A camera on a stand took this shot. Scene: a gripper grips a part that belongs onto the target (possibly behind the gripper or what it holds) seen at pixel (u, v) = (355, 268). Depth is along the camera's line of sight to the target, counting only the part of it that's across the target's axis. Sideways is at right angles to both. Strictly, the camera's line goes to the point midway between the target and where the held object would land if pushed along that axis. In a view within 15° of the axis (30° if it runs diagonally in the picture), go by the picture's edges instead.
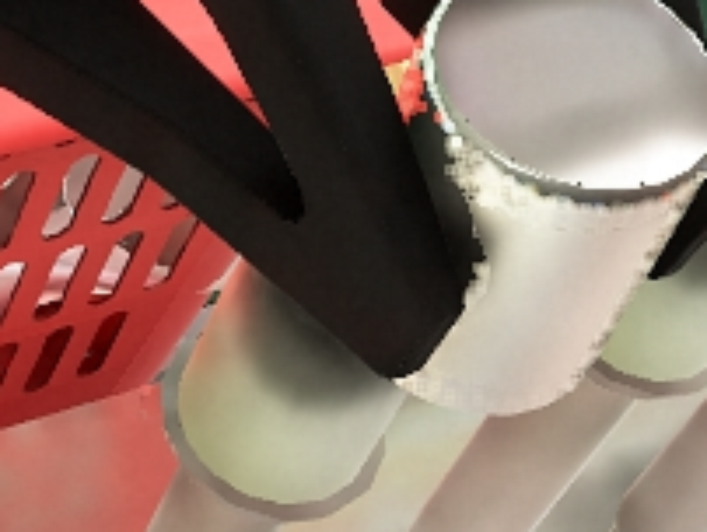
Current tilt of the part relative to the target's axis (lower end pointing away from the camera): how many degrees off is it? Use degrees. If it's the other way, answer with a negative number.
5.1
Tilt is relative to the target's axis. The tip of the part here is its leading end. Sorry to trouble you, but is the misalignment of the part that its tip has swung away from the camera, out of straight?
Yes
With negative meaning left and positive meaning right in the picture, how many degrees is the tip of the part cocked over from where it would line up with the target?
3.5°
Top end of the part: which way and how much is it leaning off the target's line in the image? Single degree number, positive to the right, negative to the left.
-3.5°
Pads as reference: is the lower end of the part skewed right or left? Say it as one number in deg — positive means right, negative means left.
-0.3
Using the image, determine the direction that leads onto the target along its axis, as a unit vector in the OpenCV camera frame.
[-0.24, 0.62, 0.74]
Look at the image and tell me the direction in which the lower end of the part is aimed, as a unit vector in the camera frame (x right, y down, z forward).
[-0.15, 0.60, 0.79]
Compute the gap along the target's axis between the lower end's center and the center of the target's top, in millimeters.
4.0
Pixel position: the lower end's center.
[469, 295]
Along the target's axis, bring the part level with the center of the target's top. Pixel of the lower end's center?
[454, 320]
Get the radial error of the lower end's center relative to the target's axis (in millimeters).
10.5
